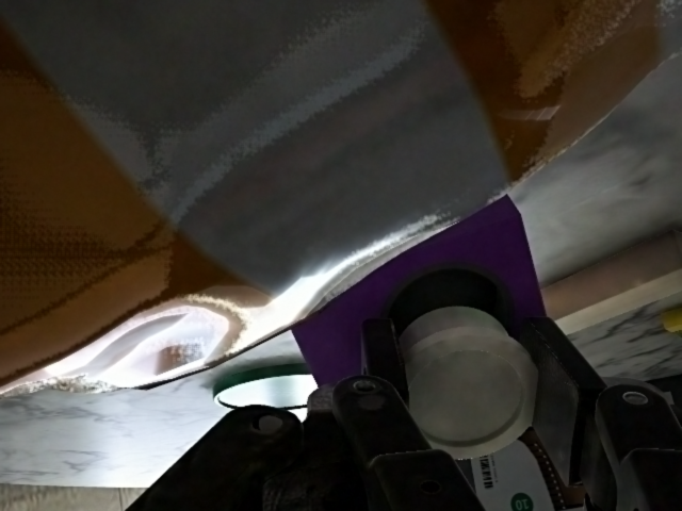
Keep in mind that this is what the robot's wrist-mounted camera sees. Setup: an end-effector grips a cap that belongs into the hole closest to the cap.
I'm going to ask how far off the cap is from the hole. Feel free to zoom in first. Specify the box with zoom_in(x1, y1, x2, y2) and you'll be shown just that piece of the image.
zoom_in(300, 230, 530, 460)
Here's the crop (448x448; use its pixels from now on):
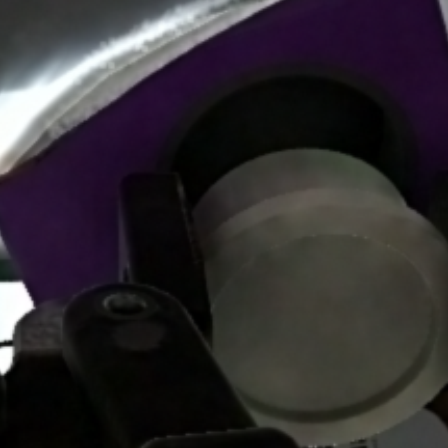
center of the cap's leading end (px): x=296, y=247
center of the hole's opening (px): x=287, y=178
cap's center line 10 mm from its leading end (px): x=311, y=296
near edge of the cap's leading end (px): x=264, y=153
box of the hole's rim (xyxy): [169, 75, 403, 273]
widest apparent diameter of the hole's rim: 237 px
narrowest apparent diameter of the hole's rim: 193 px
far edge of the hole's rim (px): x=316, y=266
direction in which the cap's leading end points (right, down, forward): [-0.03, -0.44, 0.90]
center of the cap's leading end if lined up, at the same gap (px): x=298, y=211
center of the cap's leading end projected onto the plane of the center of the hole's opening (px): x=285, y=213
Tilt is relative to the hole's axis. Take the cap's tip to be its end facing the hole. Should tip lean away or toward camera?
toward
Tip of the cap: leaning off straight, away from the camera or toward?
Away
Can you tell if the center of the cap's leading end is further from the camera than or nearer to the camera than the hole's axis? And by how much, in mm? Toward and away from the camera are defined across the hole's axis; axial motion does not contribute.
5.2 mm further
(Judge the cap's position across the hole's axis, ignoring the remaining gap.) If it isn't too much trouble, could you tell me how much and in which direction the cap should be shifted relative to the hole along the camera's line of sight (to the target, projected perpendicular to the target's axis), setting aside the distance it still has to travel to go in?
5.2 mm toward the camera
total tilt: 2 degrees
